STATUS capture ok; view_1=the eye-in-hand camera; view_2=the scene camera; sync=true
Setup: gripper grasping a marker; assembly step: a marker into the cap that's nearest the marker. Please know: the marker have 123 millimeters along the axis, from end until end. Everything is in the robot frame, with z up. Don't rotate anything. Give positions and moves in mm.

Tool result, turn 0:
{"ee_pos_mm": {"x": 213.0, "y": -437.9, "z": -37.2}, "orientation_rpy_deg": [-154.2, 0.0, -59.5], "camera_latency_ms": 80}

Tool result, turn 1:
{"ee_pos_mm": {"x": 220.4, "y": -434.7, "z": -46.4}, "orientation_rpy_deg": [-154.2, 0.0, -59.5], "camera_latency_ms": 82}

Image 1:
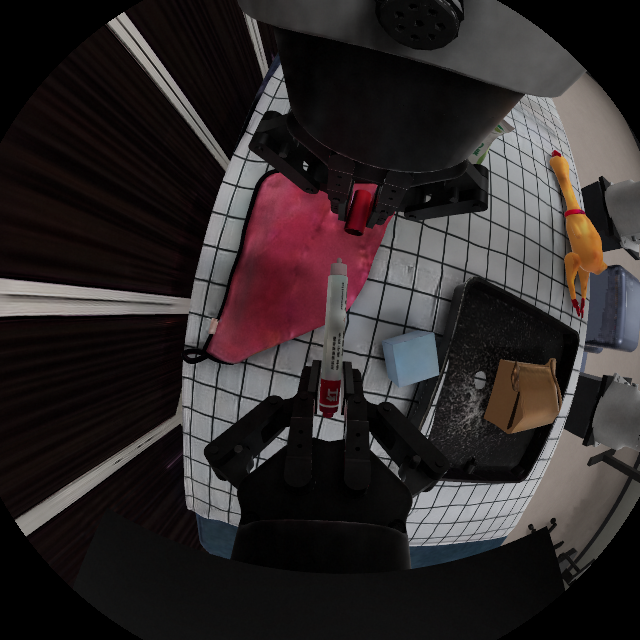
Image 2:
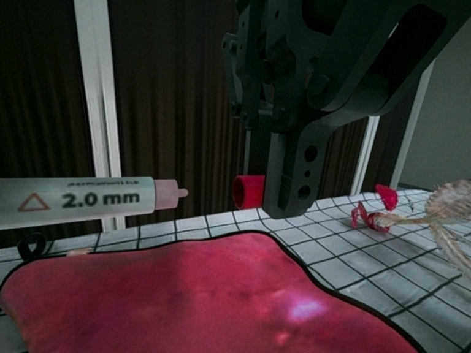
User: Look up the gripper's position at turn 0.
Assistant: {"x": 213.0, "y": -437.9, "z": -37.2}

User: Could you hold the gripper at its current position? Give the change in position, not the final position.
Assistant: {"x": 0.0, "y": 0.0, "z": 0.0}
